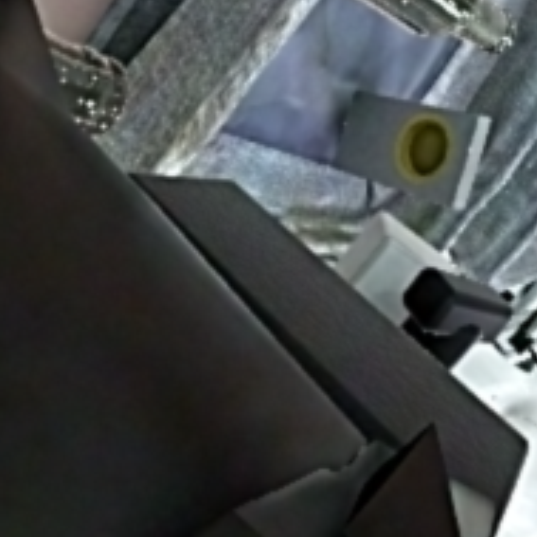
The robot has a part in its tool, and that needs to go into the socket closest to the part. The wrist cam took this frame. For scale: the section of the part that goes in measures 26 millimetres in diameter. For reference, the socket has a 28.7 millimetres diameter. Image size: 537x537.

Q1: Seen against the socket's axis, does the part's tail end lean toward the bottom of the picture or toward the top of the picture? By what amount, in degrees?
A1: Can't tell exactly from this view: probably between 28.0 degrees up and 1.0 degrees down. A closer look or another angle would help.
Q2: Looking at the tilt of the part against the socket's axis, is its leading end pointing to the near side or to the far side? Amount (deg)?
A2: Unclear from this view: somewhere between 16.0 degrees to the near side and 13.0 degrees to the far side. A closer look or another angle would help.
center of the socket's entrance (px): [423, 147]
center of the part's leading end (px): [102, 99]
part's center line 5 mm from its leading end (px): [90, 95]
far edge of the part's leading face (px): [79, 92]
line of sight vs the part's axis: 51.5 degrees
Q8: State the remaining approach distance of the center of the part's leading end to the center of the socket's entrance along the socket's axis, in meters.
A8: Can't tell exactly at this size: about 0.1960 to 0.2320 m. A closer look would settle it.
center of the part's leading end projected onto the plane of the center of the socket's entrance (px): [420, 162]
